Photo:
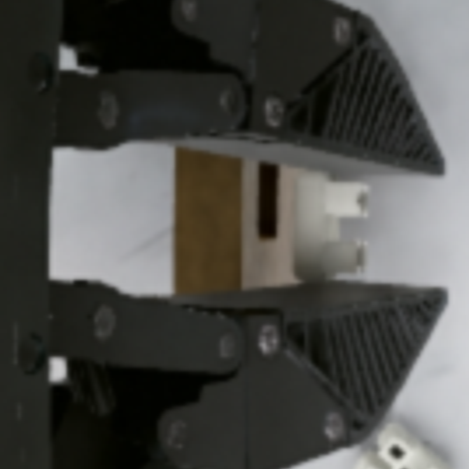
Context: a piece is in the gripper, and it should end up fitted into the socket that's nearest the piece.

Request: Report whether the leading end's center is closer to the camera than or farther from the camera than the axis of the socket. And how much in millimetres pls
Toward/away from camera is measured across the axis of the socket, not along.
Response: Can't tell exactly from this view: somewhere between 7.0 mm closer and 8.0 mm farther. I'd look again from closer, or from another side.
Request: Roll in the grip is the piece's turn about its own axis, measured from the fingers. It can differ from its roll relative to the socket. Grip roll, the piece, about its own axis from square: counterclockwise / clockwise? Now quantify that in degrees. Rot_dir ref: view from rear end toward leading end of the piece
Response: 0°
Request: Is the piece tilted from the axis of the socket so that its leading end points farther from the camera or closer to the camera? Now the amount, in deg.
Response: 0°
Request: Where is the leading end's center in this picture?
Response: (299, 226)
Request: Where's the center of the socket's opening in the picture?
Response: (268, 180)
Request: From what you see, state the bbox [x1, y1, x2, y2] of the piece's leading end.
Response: [290, 170, 307, 281]
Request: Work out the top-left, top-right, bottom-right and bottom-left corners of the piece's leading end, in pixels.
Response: (292, 170), (307, 175), (305, 278), (290, 281)
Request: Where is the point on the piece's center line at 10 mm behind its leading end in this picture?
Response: (344, 228)
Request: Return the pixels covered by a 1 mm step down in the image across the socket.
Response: 4.7
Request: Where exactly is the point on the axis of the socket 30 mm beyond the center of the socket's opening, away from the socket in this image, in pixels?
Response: (404, 183)
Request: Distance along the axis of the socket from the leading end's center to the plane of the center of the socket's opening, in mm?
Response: 7.6 mm
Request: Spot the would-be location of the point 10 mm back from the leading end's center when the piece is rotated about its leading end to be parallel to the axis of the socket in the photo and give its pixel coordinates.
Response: (344, 227)
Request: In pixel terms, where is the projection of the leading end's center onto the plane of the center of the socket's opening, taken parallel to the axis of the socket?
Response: (264, 225)
